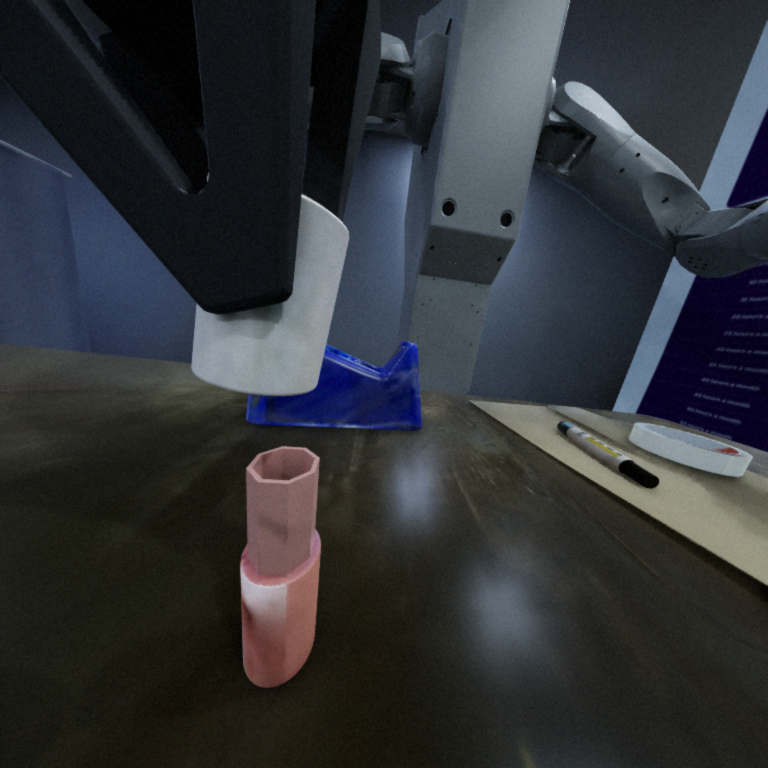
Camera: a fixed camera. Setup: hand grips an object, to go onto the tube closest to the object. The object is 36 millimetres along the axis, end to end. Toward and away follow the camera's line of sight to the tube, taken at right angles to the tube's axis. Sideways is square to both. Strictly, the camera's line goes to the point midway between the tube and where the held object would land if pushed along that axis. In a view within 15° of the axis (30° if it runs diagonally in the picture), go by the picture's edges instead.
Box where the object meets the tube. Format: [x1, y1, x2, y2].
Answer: [110, 210, 470, 570]
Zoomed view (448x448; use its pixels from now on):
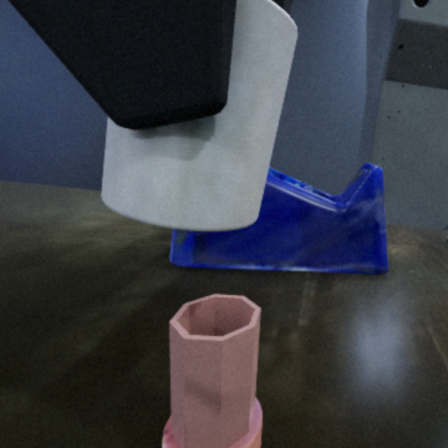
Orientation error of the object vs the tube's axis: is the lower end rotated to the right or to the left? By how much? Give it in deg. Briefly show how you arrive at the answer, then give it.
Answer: Lower end at [188, 206]
10 mm back along its center line: [196, 155]
If it were straight, that would be at [188, 153]
The difference has a component of 8.4 px to the right
At about 6.12 px/mm, that's 8.4 / 6.12 = 1.4 mm
Its back end leans asin(1.4 / 10) = 8° that way, so its lower end points to the left
Answer: 8° left
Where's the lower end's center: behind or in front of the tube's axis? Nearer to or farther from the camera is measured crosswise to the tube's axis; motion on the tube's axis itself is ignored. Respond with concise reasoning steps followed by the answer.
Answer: Lower end at [188, 206], tube at [218, 314]
Gap along the axis ≈ 29.2 mm
Pushed straight on, it lands at [188, 339]
Its miss has a component of 20.8 px toward the viewer
Scale that way ≈ 2.54 px/mm
Offset = 20.8 / 2.54 = 8.2 mm
Answer: In front
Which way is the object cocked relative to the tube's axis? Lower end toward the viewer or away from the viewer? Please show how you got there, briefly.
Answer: If it were straight, the object would be seen about 77° from end-on
It's seen about 72° from end-on
Its back end leans 77 - 72 = 5° toward the viewer, so its lower end points away from the viewer
Answer: Away
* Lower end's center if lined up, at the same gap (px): [221, 199]
